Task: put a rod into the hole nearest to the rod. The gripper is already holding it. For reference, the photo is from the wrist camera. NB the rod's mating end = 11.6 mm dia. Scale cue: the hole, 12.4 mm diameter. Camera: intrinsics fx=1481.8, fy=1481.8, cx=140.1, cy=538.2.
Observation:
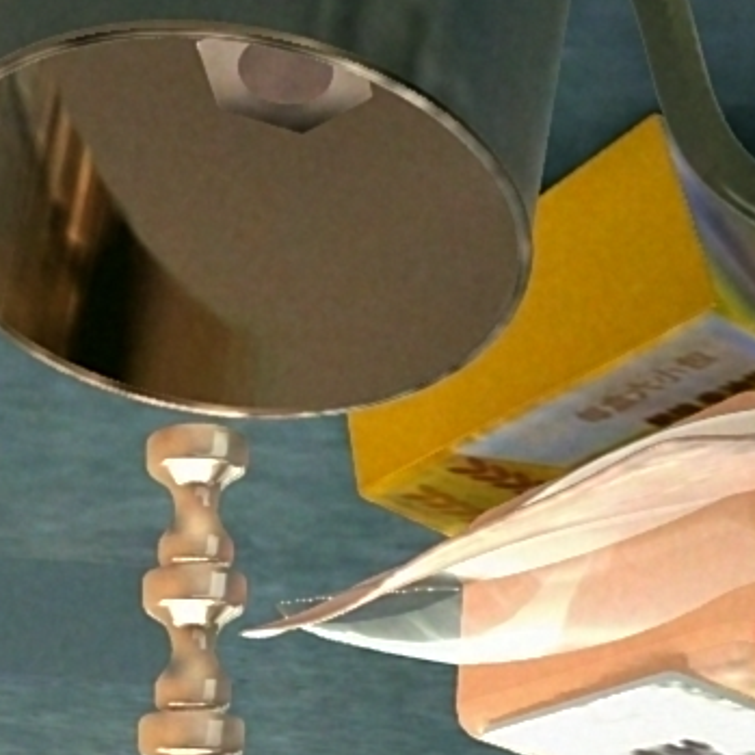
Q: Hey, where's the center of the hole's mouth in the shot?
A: [285, 70]

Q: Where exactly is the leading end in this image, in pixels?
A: [197, 436]

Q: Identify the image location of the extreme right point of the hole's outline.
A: [333, 77]

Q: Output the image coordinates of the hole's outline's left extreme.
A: [237, 63]

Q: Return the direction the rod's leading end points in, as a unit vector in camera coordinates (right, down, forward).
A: [0.02, -0.97, 0.24]

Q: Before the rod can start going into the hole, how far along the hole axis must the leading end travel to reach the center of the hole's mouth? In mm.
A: 55.2 mm

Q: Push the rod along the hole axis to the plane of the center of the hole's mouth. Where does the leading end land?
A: [259, 71]

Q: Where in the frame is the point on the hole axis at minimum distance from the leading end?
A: [226, 437]

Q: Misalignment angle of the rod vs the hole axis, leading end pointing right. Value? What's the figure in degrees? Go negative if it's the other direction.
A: -8

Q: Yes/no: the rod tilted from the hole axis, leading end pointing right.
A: No

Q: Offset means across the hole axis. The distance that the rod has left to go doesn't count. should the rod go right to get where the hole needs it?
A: yes

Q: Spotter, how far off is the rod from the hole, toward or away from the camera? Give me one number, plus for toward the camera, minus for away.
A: -0.9 mm

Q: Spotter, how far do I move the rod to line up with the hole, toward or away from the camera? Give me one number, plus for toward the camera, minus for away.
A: +0.9 mm

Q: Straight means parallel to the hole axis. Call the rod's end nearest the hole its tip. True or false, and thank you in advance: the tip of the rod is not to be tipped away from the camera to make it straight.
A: False

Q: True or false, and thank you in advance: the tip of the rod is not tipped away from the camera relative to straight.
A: True
